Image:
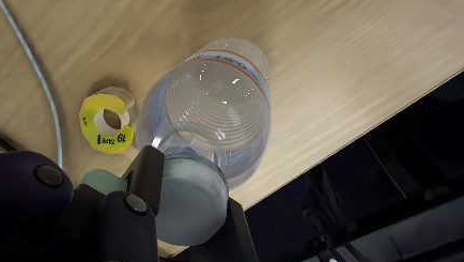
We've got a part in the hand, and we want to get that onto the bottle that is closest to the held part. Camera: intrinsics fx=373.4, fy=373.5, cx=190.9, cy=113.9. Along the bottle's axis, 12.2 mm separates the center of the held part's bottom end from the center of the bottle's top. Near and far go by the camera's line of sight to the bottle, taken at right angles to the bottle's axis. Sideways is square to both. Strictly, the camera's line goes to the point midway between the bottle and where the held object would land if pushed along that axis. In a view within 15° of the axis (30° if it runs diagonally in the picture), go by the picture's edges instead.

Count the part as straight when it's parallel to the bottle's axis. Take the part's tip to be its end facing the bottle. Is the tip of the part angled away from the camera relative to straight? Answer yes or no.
no

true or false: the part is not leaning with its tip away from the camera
true

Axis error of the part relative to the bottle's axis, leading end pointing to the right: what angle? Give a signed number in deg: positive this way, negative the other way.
-9

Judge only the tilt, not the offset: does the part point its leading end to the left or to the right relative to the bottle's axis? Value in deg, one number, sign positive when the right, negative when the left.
-9
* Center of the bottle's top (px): (180, 171)
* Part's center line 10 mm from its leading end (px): (181, 209)
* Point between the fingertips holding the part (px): (177, 197)
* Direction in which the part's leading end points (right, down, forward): [0.09, -0.45, 0.89]
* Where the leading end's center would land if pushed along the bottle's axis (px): (192, 172)
